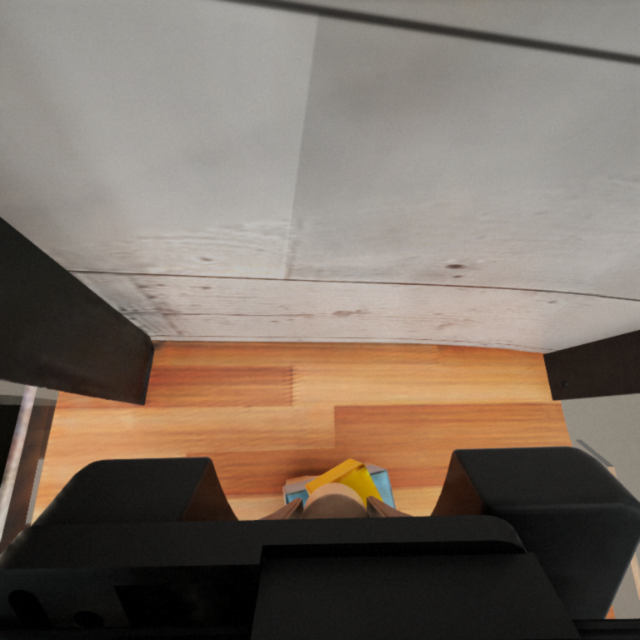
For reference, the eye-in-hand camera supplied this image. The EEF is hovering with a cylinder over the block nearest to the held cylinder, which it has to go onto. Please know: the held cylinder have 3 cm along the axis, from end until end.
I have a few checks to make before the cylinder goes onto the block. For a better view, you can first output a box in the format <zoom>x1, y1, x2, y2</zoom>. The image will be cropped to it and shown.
<zoom>230, 410, 420, 600</zoom>
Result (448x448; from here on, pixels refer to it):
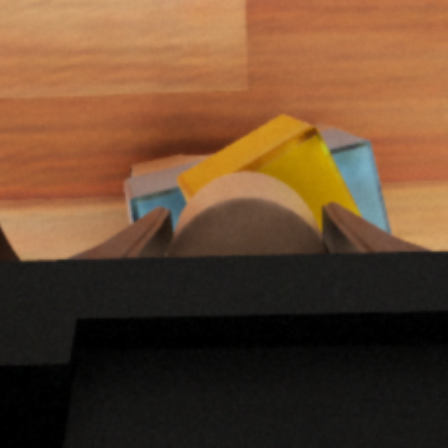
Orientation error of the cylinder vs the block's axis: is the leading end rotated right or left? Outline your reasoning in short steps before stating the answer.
Leading end at (247, 254)
10 mm back along its center line: (247, 267)
If it were straight, that would be at (258, 268)
The difference has a component of 10.4 px left
At about 5.45 px/mm, that's 10.4 / 5.45 = 1.9 mm
Its back end leans asin(1.9 / 10) = 11° that way, so its leading end points right
=> right
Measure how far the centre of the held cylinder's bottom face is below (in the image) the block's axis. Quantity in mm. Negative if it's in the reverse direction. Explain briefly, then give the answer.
Leading end at (247, 254), block at (289, 231)
Gap along the axis ≈ 5.2 mm
Pushed straight on, it lands at (242, 247)
Its miss has a component of 14.4 px down in the image
Scale that way ≈ 5.62 px/mm
Offset = 14.4 / 5.62 = 2.6 mm
=> 2.6
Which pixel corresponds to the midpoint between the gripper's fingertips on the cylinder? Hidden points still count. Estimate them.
(240, 225)
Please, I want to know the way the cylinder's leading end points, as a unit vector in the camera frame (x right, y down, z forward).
[0.04, 0.31, 0.95]
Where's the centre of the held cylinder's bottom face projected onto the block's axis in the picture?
(295, 237)
